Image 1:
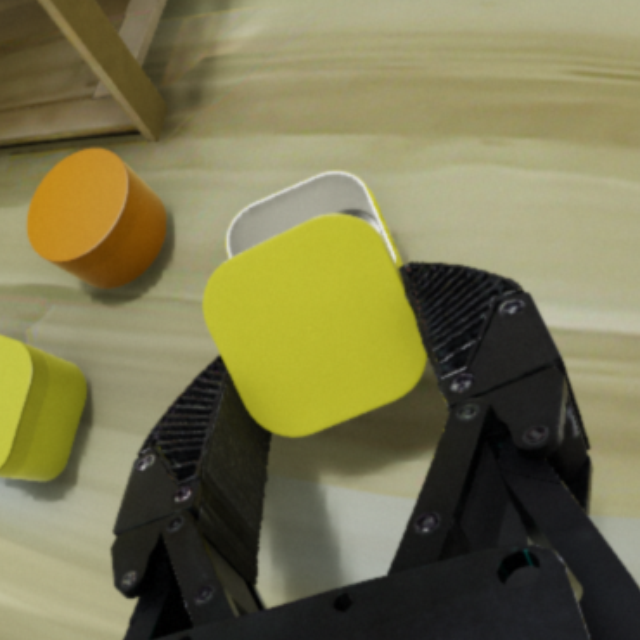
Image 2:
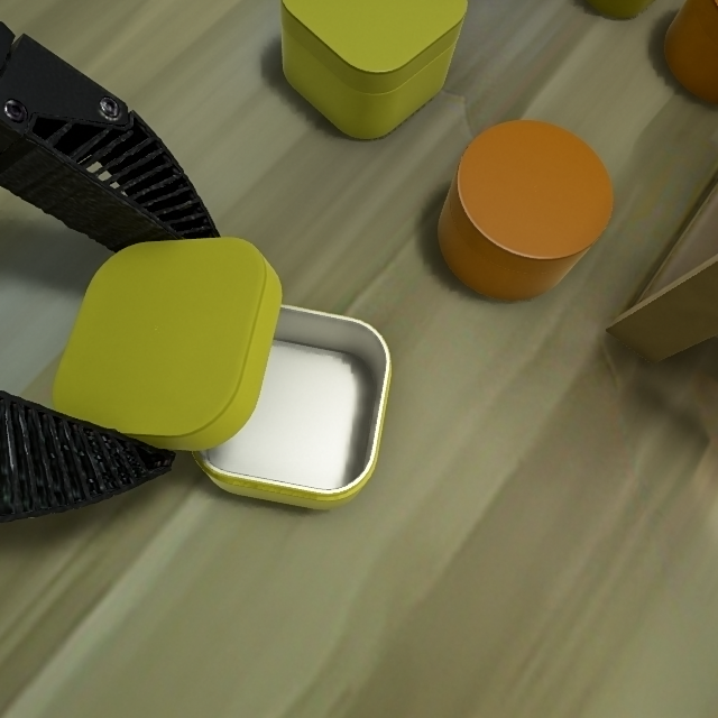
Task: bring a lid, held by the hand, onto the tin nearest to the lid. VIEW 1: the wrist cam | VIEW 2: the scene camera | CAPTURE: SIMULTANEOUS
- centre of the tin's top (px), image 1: x=307, y=250
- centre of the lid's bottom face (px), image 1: x=318, y=323
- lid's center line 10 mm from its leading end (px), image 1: x=312, y=328
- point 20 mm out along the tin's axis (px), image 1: x=289, y=225
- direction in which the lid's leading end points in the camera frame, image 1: [0.17, -0.15, 0.97]
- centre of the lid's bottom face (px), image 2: x=179, y=349
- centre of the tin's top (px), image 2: x=293, y=393
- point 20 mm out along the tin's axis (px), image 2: x=292, y=373
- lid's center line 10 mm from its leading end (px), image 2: x=158, y=331
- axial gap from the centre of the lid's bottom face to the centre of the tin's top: 15 mm
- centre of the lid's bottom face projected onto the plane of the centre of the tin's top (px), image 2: x=187, y=366
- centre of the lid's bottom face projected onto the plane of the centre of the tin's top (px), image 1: x=331, y=337

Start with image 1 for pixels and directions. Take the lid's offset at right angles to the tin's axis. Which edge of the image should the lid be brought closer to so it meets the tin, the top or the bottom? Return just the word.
top

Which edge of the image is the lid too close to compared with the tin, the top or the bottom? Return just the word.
bottom

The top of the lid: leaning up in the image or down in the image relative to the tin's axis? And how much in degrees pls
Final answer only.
down, 25°

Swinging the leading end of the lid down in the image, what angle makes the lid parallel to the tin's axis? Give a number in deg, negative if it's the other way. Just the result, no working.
25

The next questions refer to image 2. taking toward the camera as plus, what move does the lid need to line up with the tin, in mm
+16 mm

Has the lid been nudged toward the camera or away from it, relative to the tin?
Away from it
